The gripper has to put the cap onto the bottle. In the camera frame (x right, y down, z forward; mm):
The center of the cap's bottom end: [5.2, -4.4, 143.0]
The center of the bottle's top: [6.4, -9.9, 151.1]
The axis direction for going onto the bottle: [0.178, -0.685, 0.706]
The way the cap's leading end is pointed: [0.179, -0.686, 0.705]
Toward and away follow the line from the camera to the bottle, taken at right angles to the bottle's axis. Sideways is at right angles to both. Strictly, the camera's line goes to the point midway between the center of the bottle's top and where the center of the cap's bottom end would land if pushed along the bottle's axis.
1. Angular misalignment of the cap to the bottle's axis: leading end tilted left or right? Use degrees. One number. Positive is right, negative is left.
0

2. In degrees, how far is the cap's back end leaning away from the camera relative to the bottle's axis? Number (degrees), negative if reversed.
0

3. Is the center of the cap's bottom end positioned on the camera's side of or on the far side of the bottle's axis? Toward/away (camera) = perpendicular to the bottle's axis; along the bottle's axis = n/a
camera's side
